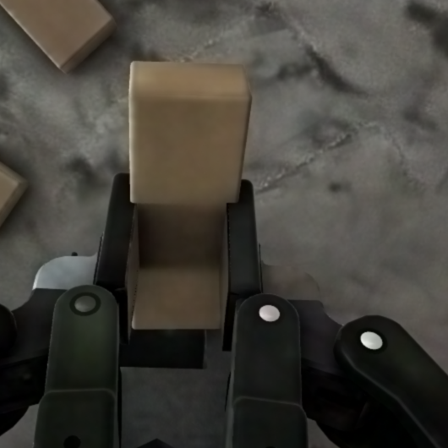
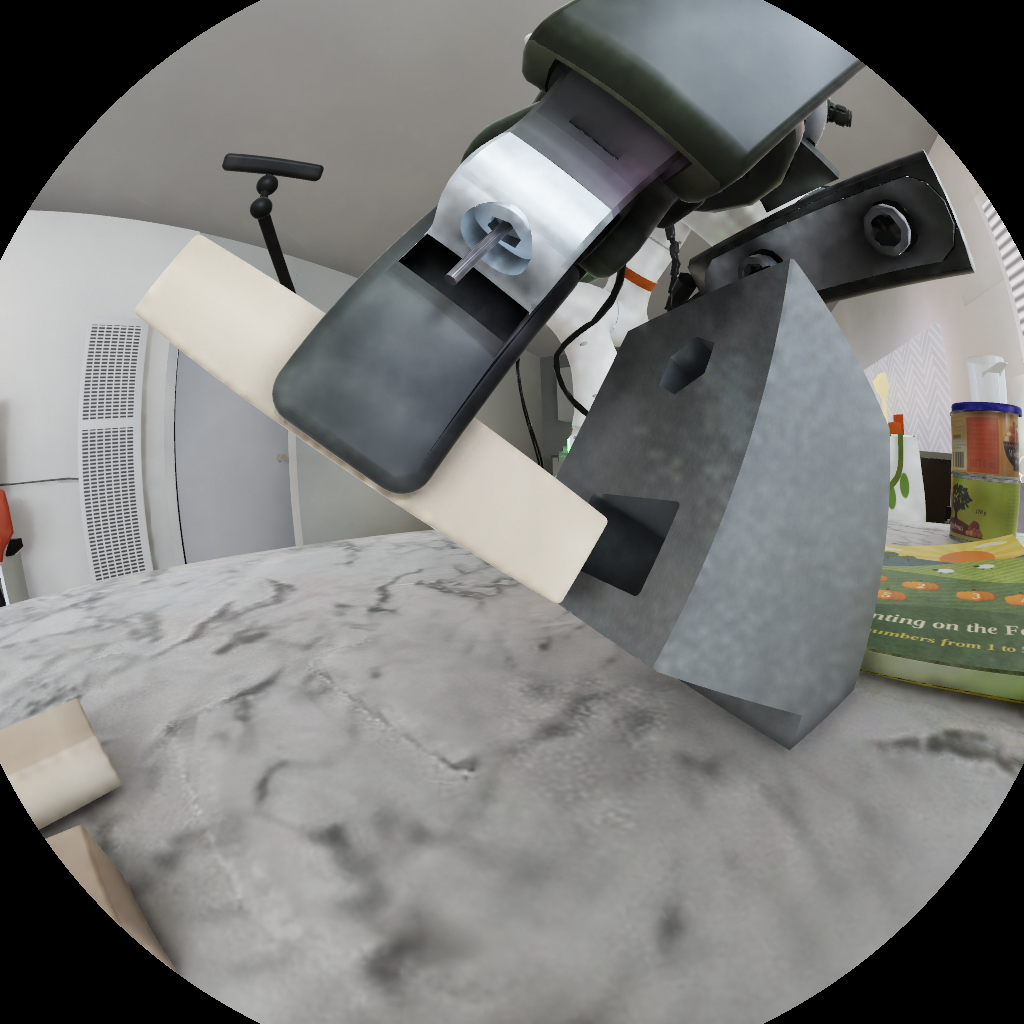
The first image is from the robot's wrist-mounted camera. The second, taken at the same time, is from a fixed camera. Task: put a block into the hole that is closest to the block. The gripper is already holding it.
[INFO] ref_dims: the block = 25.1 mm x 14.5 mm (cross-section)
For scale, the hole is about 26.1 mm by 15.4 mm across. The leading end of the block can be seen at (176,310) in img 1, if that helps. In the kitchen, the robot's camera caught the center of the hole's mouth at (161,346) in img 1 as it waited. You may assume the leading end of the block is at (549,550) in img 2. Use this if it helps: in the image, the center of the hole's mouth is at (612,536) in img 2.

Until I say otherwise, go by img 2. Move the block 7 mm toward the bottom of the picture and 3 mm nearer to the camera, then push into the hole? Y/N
No. That move goes the wrong way. Swing the block's rear end 6° toward the bottom of the picture, pivoting on its leading end. Turn it 3° clockwise, as seen from its rear end. Move the block 7 mm toward the top of the picture and 3 mm nearer to the camera. Then push it straight in.
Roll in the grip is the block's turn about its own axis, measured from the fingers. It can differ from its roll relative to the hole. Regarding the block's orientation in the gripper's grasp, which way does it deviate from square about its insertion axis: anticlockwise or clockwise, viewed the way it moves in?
Anticlockwise
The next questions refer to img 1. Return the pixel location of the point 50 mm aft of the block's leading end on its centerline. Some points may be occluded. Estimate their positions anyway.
(184,173)
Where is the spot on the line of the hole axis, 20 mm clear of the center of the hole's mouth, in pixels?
(162,295)
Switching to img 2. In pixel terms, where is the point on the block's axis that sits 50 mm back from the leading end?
(296,376)
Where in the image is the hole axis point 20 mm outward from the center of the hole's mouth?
(516,479)
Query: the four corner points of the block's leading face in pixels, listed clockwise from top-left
(540,511), (611,520), (561,606), (503,572)
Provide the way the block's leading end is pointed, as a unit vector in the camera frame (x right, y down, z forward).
[0.78, 0.54, 0.32]
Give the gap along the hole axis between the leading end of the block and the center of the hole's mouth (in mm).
8 mm
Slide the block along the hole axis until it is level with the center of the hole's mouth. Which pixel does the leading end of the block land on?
(583,567)
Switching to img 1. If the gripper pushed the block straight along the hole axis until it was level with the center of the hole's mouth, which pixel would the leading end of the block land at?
(175,328)
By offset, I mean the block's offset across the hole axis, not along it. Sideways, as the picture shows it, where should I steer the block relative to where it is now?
Further left
